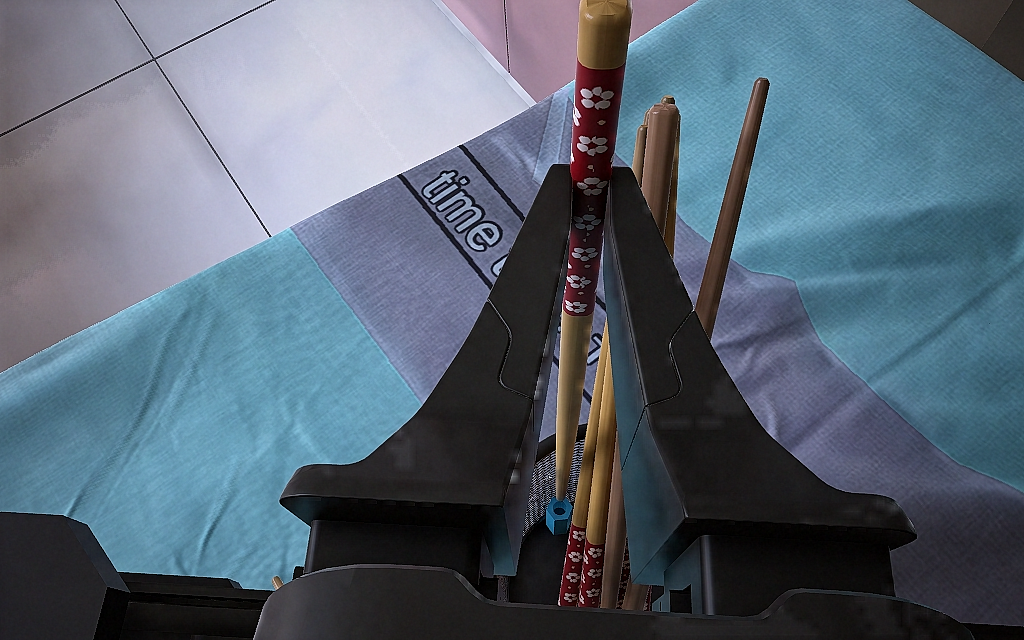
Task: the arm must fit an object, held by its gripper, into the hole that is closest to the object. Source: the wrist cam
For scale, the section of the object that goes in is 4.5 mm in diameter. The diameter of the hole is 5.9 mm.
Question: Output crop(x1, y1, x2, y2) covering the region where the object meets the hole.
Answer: crop(520, 430, 620, 530)
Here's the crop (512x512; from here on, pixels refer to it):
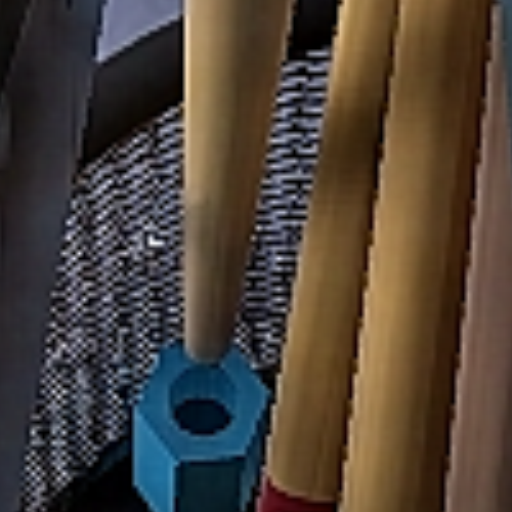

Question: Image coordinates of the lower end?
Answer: (207, 344)

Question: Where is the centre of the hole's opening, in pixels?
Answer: (203, 400)

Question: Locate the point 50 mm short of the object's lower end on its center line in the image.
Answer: (227, 126)

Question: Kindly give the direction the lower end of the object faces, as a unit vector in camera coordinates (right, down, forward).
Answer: [0.03, 0.49, 0.87]

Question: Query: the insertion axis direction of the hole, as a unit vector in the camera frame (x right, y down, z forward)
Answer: [0.04, 0.43, 0.90]

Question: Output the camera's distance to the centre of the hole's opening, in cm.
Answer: 34.6 cm

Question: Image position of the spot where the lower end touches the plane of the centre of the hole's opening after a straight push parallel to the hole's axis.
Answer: (203, 394)

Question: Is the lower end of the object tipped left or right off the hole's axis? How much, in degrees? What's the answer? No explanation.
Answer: Left, 1°

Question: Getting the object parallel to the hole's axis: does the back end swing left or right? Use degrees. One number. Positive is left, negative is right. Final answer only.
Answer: 1

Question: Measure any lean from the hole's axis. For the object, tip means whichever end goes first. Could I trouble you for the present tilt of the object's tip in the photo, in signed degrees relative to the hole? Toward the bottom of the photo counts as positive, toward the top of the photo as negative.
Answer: +4°

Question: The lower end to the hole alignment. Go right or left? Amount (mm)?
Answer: Left, 0.1 mm
